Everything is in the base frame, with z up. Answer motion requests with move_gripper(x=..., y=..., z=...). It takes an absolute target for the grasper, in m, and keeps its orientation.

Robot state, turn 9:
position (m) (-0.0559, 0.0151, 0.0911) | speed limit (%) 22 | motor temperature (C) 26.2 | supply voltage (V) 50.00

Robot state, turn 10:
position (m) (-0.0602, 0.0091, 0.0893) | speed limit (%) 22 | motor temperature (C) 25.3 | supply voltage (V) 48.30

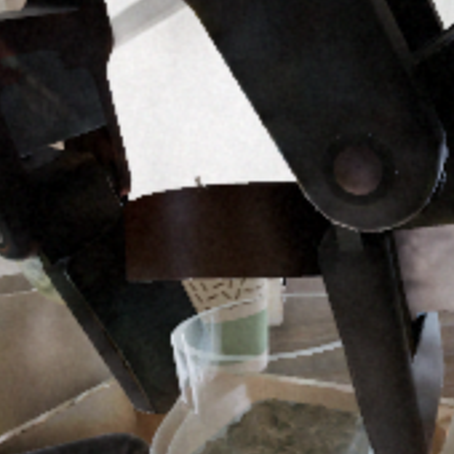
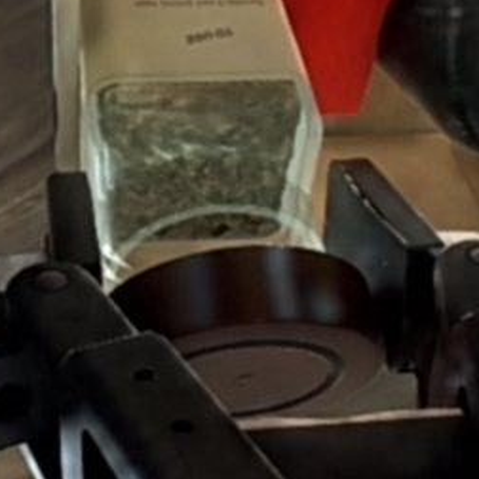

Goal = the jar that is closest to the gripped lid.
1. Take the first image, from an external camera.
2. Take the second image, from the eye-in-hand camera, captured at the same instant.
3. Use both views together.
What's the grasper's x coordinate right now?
-0.0602 m
